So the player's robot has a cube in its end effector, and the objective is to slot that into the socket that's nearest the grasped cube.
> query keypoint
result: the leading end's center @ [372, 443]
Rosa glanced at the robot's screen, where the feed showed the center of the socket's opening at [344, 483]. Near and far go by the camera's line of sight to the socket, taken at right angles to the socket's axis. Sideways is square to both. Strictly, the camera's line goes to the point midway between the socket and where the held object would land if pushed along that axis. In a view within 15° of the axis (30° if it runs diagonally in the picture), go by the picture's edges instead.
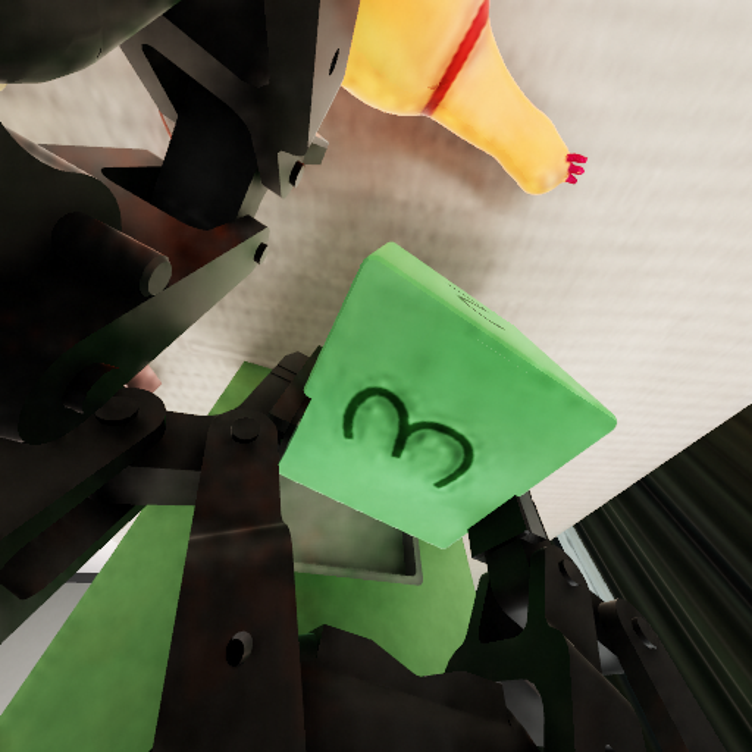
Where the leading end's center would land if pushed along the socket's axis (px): [350, 475]
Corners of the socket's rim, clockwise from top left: [290, 413], [402, 443], [417, 577], [241, 555]
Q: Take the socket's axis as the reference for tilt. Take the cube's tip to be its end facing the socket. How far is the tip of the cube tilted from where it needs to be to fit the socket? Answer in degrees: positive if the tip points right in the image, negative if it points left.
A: -5°
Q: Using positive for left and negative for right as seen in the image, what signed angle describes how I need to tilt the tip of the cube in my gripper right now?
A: -5°
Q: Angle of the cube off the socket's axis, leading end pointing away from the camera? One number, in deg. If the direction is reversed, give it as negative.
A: -7
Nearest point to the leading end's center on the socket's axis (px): [366, 450]
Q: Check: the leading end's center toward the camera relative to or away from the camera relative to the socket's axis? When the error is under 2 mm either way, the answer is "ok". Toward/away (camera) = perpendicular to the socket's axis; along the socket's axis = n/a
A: Away
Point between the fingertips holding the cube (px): [404, 412]
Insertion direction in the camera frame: [-0.39, 0.72, 0.57]
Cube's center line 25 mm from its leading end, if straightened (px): [396, 407]
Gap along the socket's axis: 30.0 mm
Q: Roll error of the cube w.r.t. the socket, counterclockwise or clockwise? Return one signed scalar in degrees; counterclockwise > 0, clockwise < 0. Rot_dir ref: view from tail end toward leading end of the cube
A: -10
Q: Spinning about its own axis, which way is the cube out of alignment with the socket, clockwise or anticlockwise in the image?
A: It's out clockwise.
